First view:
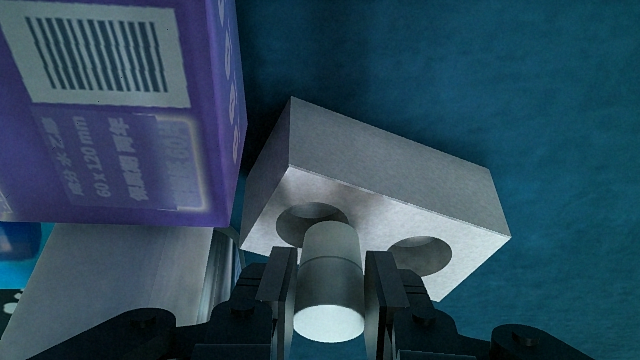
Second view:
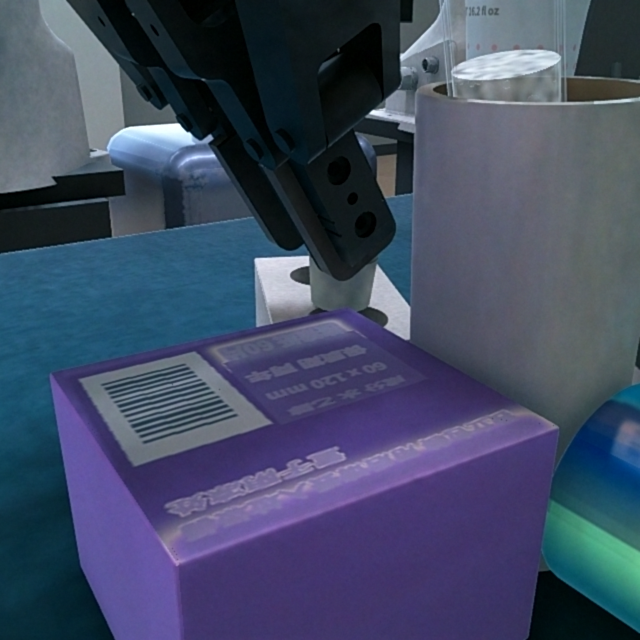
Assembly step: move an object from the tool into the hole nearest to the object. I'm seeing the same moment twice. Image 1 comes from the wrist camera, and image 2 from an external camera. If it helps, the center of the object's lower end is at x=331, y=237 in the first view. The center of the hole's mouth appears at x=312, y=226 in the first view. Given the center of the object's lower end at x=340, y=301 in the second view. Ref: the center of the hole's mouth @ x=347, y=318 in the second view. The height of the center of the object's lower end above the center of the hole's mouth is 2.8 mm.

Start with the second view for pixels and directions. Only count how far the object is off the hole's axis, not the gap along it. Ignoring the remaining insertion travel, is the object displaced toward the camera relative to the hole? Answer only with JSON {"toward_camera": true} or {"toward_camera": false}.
{"toward_camera": false}
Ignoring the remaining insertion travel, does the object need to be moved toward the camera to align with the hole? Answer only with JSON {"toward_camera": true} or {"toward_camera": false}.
{"toward_camera": true}
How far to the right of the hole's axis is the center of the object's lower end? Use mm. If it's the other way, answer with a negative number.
-2.1
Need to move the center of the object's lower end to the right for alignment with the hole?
Yes
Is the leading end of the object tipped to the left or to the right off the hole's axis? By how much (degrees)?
Left, 3°
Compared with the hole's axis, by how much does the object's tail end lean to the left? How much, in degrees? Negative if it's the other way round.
-3
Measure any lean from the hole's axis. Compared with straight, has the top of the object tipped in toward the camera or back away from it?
It has tipped 2 degrees in toward the camera.
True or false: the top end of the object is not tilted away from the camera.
True
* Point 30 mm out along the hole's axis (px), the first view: x=313, y=311
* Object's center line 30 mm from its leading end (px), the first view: x=328, y=325
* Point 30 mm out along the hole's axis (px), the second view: x=349, y=211
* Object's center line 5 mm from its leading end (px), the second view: x=341, y=285
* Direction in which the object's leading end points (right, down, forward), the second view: [-0.05, 0.91, 0.41]
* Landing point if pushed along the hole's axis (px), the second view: x=340, y=310
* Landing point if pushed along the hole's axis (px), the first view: x=331, y=230
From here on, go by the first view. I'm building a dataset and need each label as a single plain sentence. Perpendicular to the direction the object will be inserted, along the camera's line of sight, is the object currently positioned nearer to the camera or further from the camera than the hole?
It is positioned further from the camera.
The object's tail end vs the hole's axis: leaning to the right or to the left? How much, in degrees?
Left, 3°
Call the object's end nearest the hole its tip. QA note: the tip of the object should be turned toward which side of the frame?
Left
